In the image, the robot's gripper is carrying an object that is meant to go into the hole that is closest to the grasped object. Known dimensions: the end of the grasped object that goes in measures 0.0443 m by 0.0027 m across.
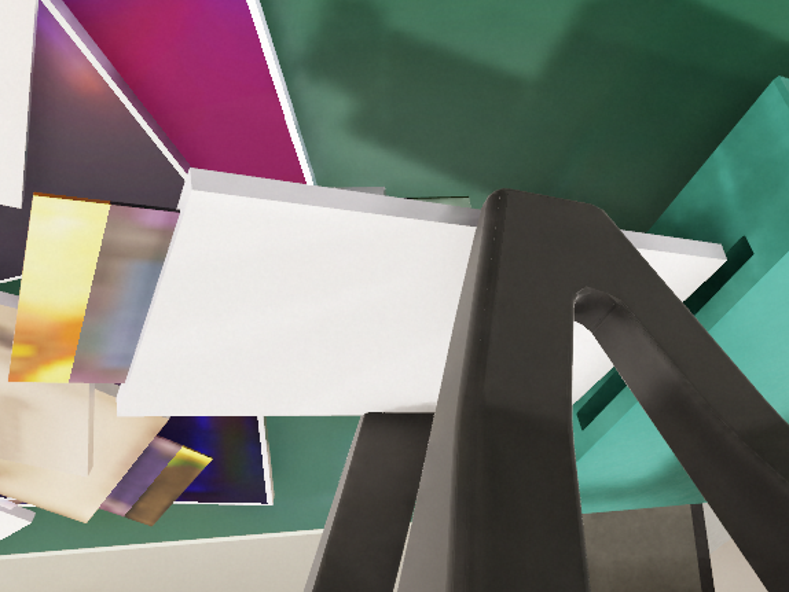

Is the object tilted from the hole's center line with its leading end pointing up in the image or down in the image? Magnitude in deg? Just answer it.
0.0 deg
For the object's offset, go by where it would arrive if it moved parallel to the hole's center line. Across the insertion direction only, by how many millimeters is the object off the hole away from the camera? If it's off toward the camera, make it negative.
+3.0 mm
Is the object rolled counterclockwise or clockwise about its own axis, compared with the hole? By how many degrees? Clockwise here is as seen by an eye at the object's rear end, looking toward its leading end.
clockwise, 4.3 deg
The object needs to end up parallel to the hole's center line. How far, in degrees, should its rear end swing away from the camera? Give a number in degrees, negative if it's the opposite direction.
-0.6
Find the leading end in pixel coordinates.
[634, 338]
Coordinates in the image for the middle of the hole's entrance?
[654, 342]
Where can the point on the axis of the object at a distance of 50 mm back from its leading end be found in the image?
[280, 317]
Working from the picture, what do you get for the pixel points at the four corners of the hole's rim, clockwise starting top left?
[744, 233], [754, 254], [582, 431], [576, 413]
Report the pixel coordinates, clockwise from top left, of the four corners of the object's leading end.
[560, 398], [720, 246], [726, 262], [564, 412]
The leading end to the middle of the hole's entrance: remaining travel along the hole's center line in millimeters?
1.5 mm
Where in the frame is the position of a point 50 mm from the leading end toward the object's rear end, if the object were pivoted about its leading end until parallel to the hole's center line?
[282, 317]
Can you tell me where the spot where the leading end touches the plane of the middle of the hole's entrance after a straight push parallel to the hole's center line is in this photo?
[642, 338]
